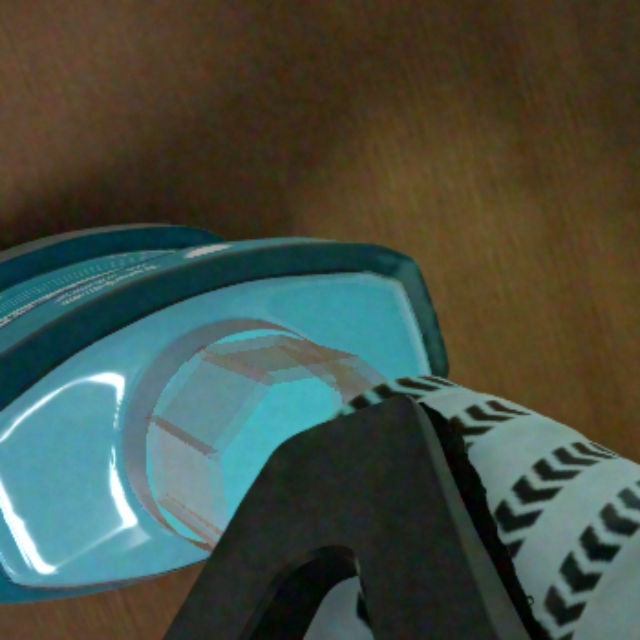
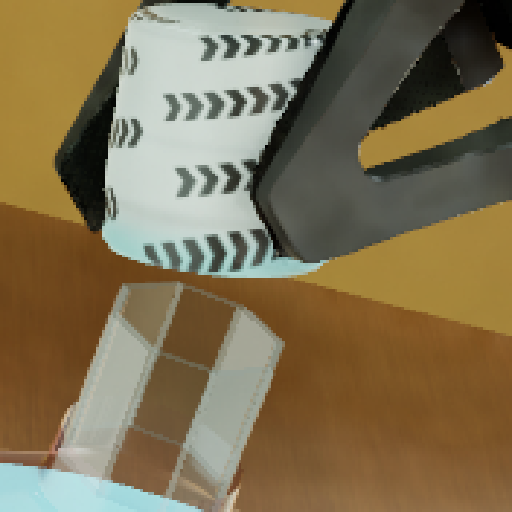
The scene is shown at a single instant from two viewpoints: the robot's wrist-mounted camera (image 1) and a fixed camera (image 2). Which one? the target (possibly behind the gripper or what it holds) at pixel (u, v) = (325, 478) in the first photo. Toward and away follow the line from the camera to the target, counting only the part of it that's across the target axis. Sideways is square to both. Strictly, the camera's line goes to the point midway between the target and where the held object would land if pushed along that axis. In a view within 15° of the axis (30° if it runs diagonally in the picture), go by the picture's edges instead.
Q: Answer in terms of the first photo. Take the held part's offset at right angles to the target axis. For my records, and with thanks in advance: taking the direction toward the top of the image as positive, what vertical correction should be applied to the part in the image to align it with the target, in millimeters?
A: +2 mm
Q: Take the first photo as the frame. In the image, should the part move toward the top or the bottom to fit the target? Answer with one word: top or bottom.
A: top
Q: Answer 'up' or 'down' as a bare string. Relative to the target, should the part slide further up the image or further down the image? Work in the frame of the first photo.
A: up
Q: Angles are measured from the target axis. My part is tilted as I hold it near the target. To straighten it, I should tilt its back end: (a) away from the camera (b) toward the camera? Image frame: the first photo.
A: b
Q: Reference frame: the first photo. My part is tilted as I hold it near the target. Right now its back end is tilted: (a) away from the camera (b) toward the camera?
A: a
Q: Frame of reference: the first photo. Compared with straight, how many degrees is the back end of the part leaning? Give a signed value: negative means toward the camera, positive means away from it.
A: +18°
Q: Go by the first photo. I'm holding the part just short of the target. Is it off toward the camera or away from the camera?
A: It's off away from the camera.
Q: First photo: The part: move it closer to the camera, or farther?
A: Closer
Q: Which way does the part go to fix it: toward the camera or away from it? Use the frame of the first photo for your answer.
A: Toward the camera, 3 mm.
